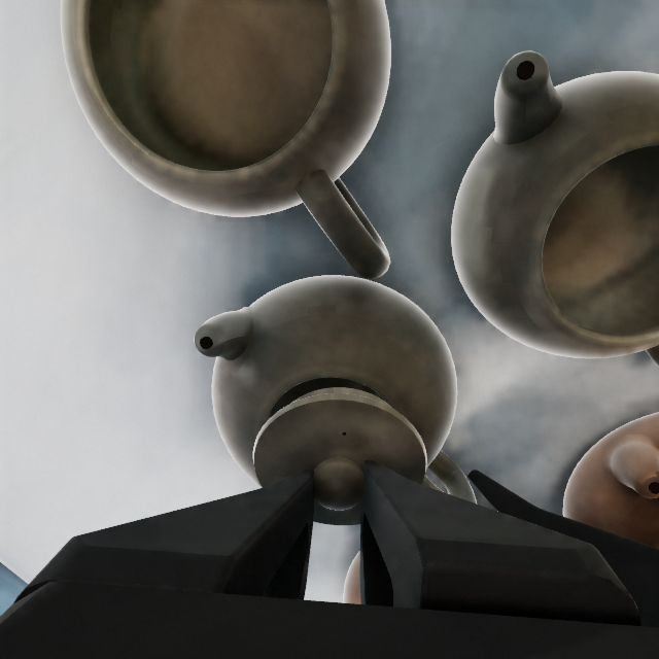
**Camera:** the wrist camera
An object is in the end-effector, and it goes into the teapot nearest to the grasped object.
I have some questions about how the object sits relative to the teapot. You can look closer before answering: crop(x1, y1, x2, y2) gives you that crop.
crop(160, 250, 450, 540)
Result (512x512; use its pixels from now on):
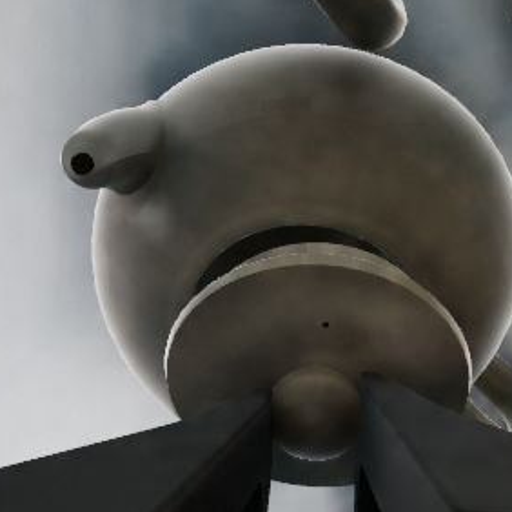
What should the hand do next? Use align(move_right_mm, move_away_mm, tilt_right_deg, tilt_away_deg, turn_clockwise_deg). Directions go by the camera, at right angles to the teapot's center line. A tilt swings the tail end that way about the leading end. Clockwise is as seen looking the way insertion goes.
align(-2.5, 5.5, 0, -7, 0)
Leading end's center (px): (318, 334)
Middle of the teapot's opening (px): (303, 332)
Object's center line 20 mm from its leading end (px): (314, 437)
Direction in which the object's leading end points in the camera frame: [0.05, -0.49, 0.87]
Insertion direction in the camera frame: [0.04, -0.39, 0.92]
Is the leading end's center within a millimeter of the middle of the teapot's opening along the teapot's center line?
No
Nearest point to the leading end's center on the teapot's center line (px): (301, 363)
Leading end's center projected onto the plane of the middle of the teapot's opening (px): (319, 304)
